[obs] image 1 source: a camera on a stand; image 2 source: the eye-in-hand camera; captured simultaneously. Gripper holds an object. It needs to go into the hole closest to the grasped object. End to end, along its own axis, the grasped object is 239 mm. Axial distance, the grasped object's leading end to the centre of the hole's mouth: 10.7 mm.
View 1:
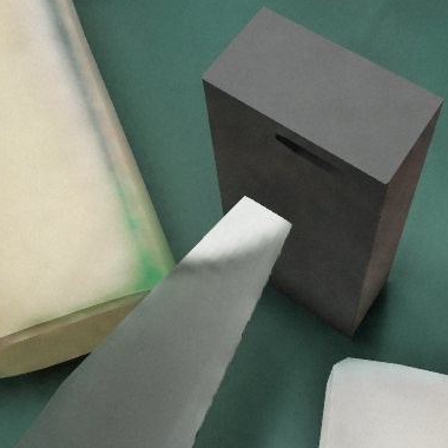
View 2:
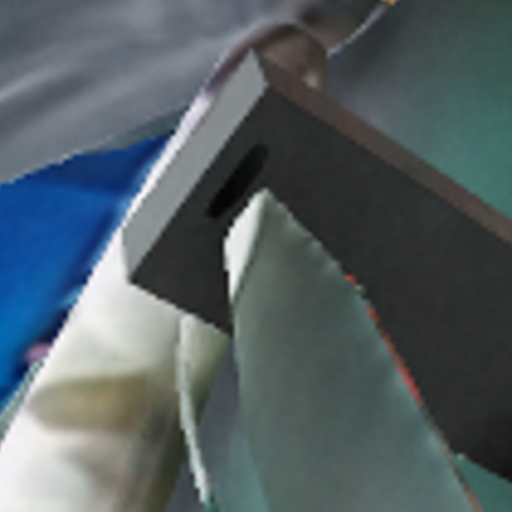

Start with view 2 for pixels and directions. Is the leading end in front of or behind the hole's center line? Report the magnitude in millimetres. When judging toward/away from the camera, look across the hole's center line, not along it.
0 mm
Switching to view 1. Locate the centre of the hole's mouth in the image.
(308, 156)
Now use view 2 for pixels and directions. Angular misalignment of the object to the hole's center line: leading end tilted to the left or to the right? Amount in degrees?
left, 5 degrees
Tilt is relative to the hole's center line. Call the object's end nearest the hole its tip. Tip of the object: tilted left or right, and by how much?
Left by 5°
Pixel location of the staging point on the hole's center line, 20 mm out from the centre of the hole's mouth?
(257, 250)
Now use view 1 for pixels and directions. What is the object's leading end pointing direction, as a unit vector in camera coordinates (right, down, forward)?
[0.53, -0.74, 0.42]
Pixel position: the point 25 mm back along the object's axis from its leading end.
(169, 367)
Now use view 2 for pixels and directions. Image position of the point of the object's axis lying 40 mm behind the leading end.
(334, 388)
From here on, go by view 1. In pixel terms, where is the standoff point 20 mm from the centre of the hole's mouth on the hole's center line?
(230, 261)
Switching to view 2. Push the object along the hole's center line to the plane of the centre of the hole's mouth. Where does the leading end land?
(238, 182)
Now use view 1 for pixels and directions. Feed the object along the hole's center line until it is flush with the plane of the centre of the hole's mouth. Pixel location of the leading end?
(308, 156)
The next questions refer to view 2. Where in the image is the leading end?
(248, 217)
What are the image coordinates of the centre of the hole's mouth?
(238, 182)
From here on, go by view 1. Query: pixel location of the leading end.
(268, 210)
